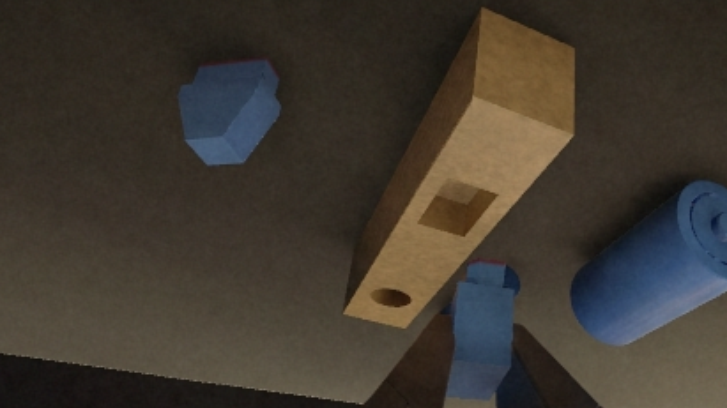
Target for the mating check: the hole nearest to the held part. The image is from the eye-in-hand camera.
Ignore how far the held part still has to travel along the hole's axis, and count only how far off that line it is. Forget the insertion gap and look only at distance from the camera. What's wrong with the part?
Too close to the camera.
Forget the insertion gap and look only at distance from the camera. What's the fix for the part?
Move it away from the camera.
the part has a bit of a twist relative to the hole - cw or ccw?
ccw
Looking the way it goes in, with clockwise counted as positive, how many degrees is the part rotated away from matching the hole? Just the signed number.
-13
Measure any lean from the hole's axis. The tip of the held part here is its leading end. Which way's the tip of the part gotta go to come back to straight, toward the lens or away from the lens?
Toward
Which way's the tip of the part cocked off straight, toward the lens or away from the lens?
Away
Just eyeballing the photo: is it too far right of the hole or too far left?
It's too far right.
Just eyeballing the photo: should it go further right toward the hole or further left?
It should go further left.
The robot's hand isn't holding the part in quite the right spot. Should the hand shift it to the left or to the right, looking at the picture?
It should shift it to the left.
